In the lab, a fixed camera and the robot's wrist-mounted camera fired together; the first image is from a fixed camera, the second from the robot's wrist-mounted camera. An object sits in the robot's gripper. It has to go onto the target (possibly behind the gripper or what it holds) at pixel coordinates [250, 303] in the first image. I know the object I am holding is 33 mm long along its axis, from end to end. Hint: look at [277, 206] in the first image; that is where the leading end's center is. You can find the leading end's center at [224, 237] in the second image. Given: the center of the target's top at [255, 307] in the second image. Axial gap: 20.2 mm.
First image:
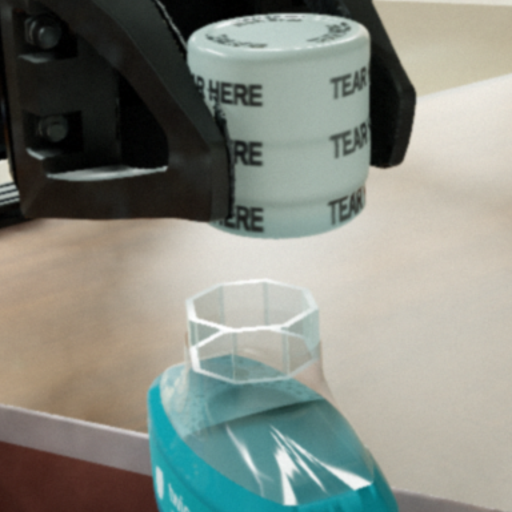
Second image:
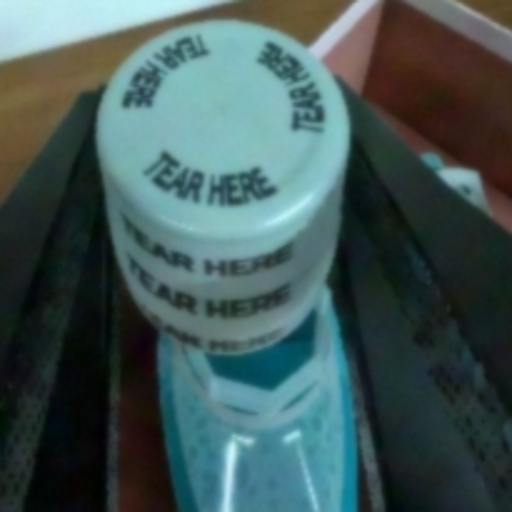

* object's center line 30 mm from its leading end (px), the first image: [277, 45]
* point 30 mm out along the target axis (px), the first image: [242, 155]
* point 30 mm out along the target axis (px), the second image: [260, 238]
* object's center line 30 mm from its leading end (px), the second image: [221, 120]
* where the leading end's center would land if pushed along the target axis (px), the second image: [225, 282]
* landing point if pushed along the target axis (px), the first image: [281, 306]
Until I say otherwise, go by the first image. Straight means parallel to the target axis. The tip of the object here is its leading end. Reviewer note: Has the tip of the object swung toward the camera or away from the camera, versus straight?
The tip has swung 5° away from the camera.
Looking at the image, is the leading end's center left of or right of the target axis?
right
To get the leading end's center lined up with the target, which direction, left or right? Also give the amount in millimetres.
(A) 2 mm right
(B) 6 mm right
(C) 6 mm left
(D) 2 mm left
C
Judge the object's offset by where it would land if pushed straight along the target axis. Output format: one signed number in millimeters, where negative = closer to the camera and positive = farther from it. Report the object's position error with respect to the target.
-2
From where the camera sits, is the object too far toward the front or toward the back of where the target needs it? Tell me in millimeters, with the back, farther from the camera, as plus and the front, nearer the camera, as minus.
-2 mm
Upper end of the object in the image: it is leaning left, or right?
right
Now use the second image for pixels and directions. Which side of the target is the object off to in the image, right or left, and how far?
Left, 5 mm
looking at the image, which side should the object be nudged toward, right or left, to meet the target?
right
